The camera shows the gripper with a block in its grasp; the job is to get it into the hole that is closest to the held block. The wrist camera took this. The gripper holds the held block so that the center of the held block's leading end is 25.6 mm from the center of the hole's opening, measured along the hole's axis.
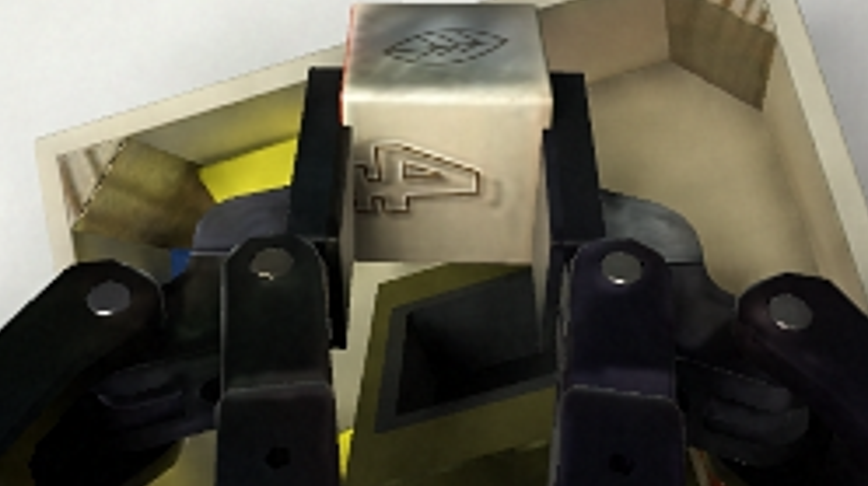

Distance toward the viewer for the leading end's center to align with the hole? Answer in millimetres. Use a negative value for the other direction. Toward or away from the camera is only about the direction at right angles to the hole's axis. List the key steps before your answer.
Leading end at (441,208), hole at (491,335)
Gap along the axis ≈ 25.6 mm
Pushed straight in, it lands at (492,339)
Its miss has a component of 4.5 px toward the viewer
Scale that way ≈ 2.96 px/mm
Offset = 4.5 / 2.96 = 1.5 mm
So: -1.5
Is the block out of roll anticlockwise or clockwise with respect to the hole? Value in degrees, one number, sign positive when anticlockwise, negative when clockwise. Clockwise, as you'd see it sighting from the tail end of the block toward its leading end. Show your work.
Across its leading end, its midline runs from (349,207) to (532,209)
Matched to the hole, that would run from (349,206) to (532,209)
So it's rolled about 1° anticlockwise
So: 1
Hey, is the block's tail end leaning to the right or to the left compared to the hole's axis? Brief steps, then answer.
Leading end at (441,208)
20 mm back along its center line: (443,101)
If it were straight, that would be at (397,97)
The difference has a component of 40.6 px to the right
At about 6.49 px/mm, that's 40.6 / 6.49 = 6.3 mm
Its tail end leans asin(6.3 / 20) = 18° that way, so its leading end points to the left
So: right
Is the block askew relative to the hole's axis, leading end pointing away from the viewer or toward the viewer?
away
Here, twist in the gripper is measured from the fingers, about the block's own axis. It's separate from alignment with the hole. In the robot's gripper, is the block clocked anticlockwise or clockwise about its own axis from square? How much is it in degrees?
1 degree anticlockwise
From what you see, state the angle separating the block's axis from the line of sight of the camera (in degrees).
54
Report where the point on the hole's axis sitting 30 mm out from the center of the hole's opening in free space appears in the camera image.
(431,181)
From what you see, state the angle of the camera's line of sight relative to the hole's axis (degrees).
61
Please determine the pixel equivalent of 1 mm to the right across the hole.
5.9
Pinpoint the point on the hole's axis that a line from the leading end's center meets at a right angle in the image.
(440,204)
